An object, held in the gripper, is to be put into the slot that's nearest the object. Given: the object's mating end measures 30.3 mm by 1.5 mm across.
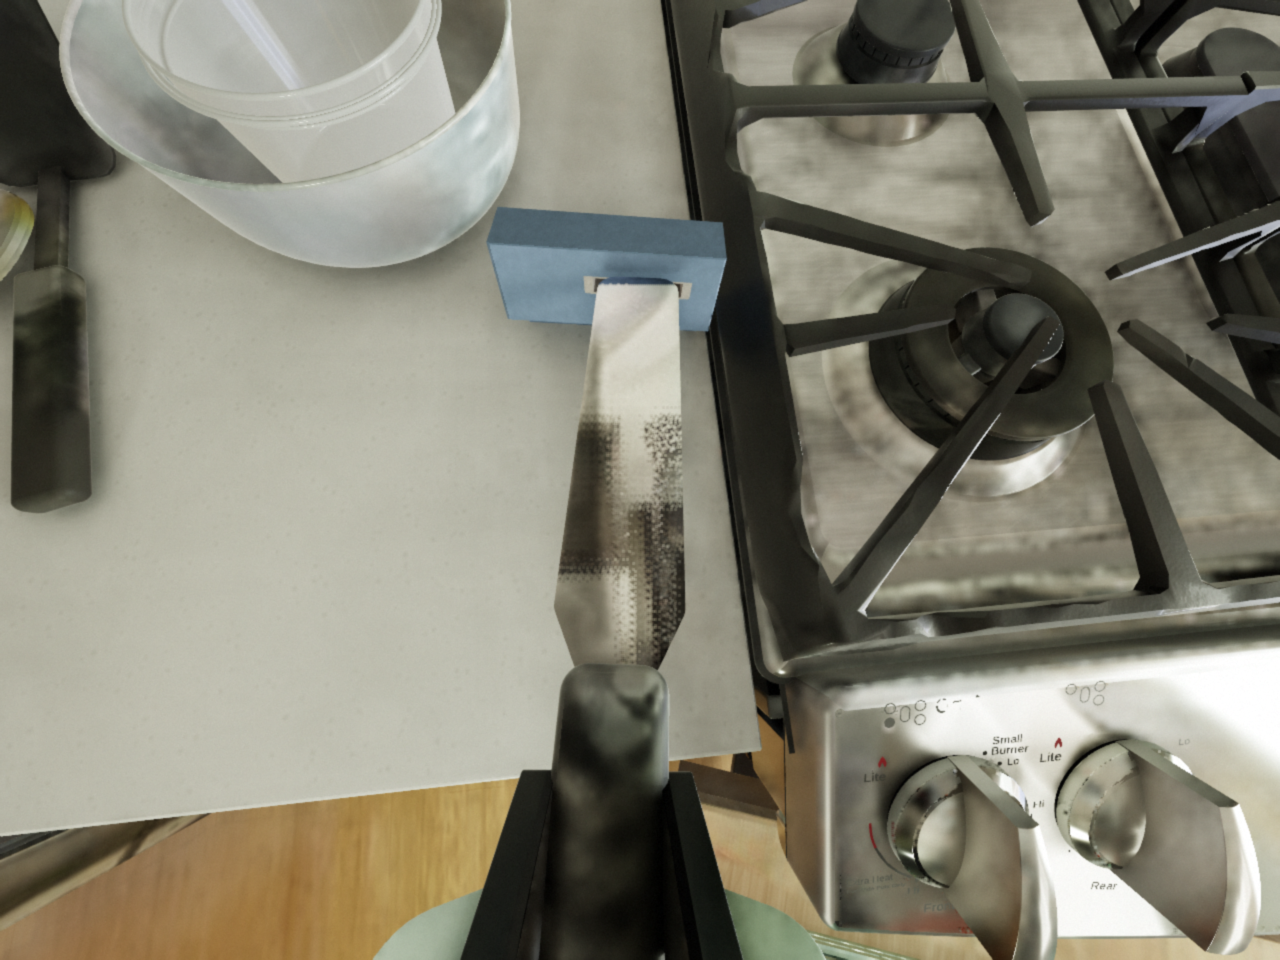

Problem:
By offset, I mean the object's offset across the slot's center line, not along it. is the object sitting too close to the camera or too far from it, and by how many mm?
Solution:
too close to the camera, 7 mm
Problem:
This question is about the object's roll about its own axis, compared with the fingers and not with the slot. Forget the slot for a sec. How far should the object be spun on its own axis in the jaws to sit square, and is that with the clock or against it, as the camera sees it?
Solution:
2.8 degrees with the clock
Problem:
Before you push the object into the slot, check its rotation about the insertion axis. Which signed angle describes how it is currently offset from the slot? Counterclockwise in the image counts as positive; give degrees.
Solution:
+2.0°
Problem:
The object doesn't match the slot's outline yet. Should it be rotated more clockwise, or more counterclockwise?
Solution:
It should be rotated more clockwise.
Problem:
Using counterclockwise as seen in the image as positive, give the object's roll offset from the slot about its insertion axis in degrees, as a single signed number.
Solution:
2.0
